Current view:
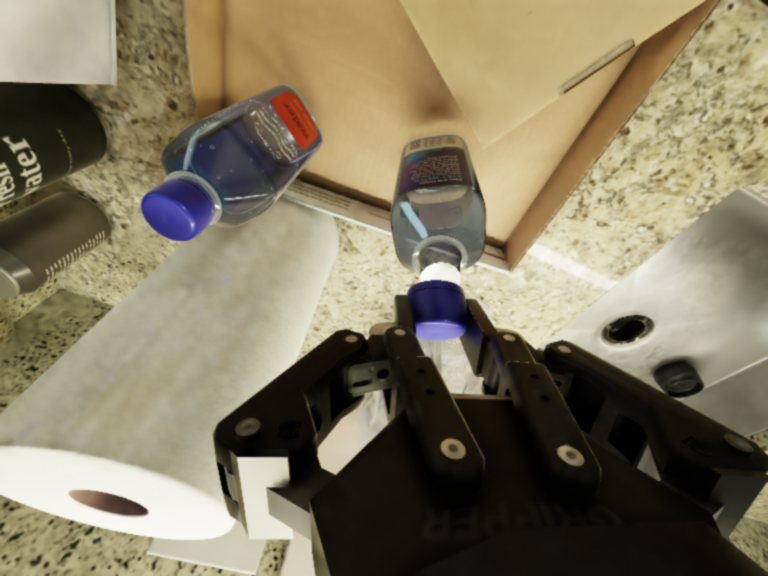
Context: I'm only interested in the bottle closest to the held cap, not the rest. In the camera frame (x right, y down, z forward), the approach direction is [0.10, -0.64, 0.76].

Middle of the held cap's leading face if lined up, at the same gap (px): (441, 298)
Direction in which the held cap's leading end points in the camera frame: [0.05, -0.89, 0.44]
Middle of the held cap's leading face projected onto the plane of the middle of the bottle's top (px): (434, 273)
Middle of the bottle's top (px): (440, 279)
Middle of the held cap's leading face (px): (435, 292)
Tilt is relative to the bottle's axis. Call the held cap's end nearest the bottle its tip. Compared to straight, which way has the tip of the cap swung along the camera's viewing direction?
Toward the camera
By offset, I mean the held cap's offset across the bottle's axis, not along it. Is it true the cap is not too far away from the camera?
Yes
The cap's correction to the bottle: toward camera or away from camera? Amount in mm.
Away from camera, 4.0 mm.
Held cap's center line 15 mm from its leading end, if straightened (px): (435, 312)
